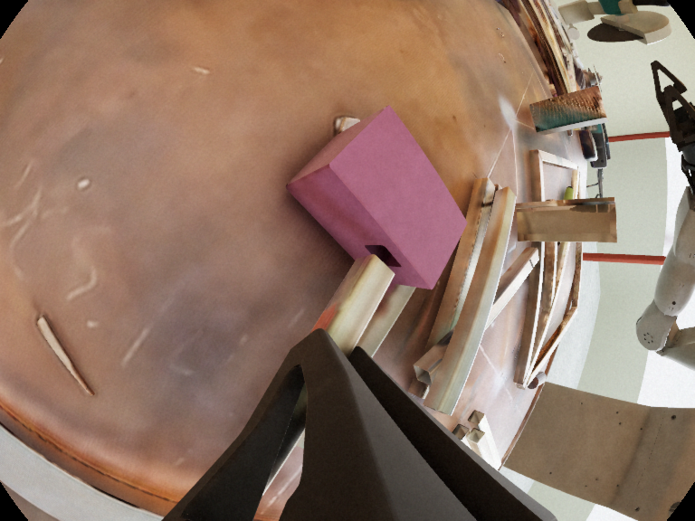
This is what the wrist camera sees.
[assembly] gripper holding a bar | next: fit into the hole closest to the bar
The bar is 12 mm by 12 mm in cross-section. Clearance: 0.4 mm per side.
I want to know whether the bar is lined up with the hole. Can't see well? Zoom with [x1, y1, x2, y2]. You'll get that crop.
[290, 230, 450, 390]
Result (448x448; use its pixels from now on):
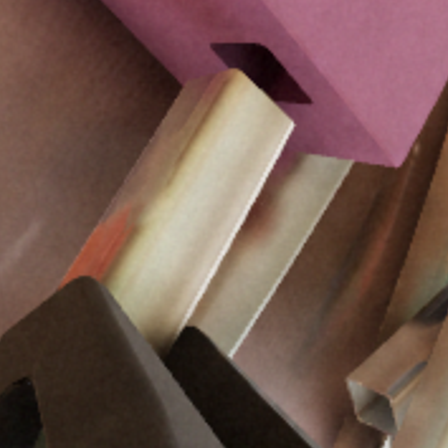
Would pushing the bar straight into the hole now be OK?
No. Tilt the bar's rear end 4 degrees left and 7 degrees away from the camera, pivoting on its leading end. Twist it 7 degrees clockwise, as seen from its rear end. Shift the bar 2.6 mm away from the camera. Then slide it straight in.
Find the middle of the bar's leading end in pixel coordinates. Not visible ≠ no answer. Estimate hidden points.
(239, 103)
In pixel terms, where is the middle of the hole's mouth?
(260, 73)
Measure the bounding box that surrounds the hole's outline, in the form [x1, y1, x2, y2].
[206, 43, 316, 105]
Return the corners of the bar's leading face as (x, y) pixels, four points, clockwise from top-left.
(184, 80), (237, 67), (297, 126), (241, 134)
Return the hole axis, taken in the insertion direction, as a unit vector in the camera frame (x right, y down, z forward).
[0.56, -0.76, 0.32]
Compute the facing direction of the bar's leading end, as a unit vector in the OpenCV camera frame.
[0.49, -0.76, 0.43]
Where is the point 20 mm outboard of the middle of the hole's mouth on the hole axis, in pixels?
(181, 189)
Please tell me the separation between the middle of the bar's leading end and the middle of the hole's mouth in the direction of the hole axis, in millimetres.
6.4
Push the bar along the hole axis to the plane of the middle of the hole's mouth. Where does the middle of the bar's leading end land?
(264, 67)
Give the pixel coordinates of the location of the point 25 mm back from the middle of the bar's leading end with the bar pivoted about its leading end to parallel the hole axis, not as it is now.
(133, 257)
